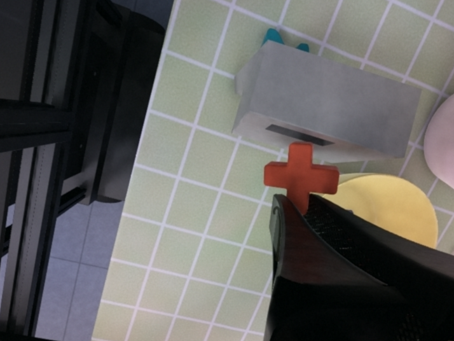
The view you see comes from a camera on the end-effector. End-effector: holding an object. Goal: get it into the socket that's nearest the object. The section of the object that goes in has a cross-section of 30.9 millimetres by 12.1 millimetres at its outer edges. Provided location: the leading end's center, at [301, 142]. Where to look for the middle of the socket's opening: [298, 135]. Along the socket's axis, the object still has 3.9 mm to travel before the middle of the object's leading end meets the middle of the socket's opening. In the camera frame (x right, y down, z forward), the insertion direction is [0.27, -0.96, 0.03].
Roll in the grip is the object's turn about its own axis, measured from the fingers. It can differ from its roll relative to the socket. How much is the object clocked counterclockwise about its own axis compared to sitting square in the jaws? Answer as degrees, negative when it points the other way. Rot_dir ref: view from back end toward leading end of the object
27
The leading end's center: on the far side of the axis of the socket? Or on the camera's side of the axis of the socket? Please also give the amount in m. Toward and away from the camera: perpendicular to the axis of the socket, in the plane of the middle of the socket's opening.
Camera's side, 0.0046 m
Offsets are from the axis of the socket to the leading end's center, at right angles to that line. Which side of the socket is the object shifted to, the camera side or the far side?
The camera side, 4.6 mm.
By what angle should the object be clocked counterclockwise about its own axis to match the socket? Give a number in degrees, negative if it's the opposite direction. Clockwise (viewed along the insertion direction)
-28
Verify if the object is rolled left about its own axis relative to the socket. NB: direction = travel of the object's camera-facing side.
Yes
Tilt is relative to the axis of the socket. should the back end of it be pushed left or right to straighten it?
left
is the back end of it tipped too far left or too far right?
right
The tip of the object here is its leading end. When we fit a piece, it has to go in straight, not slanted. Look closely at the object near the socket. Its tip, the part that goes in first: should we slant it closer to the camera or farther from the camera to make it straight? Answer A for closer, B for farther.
B
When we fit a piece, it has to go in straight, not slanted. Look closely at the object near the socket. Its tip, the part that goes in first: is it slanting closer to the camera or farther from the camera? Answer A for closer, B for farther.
A
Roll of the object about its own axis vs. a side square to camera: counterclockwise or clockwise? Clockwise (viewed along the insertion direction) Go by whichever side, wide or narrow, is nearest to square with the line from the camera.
Counterclockwise
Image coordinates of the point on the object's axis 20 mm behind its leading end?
[298, 183]
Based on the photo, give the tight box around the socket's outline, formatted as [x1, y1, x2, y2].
[264, 123, 336, 146]
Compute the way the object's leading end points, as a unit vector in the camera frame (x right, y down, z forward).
[-0.01, -0.98, -0.21]
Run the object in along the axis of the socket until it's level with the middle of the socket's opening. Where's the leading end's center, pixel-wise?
[304, 134]
